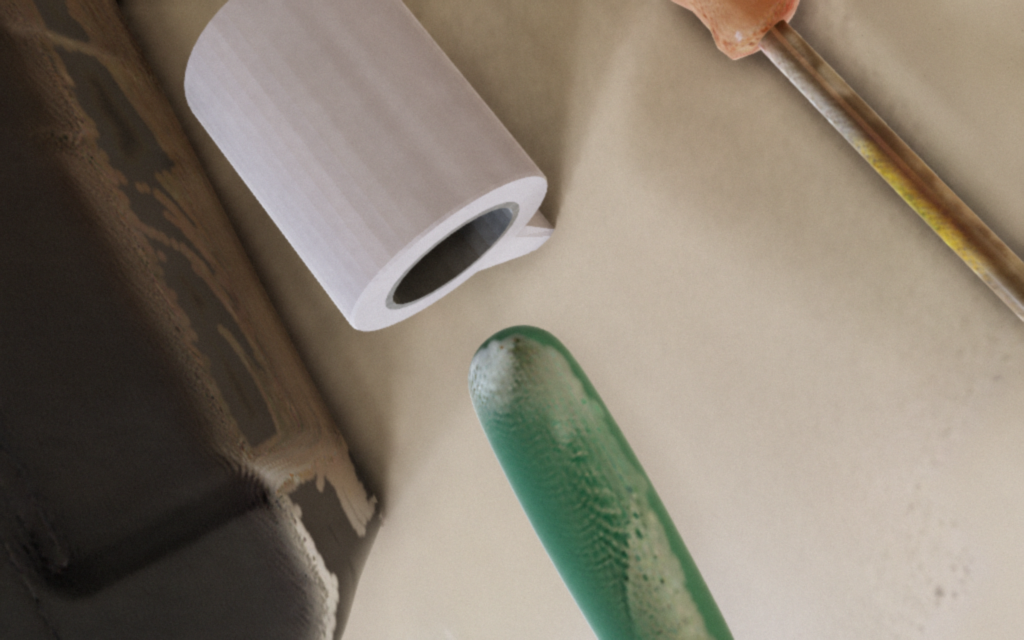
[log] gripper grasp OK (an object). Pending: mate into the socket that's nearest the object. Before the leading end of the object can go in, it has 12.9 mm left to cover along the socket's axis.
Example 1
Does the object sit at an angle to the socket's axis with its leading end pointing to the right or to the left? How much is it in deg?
right, 8 degrees
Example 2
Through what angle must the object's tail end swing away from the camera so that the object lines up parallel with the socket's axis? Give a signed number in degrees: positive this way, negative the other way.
8
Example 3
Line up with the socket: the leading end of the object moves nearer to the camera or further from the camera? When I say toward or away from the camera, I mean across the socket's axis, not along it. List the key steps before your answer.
Leading end at [496, 334], socket at [453, 257]
Gap along the axis ≈ 12.9 mm
Pushed straight in, it lands at [455, 281]
Its miss has a component of 20.0 px further from the camera
Scale that way ≈ 1.31 px/mm
Offset = 20.0 / 1.31 = 15.3 mm
So: nearer
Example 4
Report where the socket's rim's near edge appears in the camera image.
[441, 240]
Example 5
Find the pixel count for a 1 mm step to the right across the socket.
5.9
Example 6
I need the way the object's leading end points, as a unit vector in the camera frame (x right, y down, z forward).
[-0.48, -0.83, 0.27]
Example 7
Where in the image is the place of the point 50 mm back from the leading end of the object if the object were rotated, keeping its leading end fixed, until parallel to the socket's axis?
[667, 554]
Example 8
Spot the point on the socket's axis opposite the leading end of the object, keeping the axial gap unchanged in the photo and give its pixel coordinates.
[499, 316]
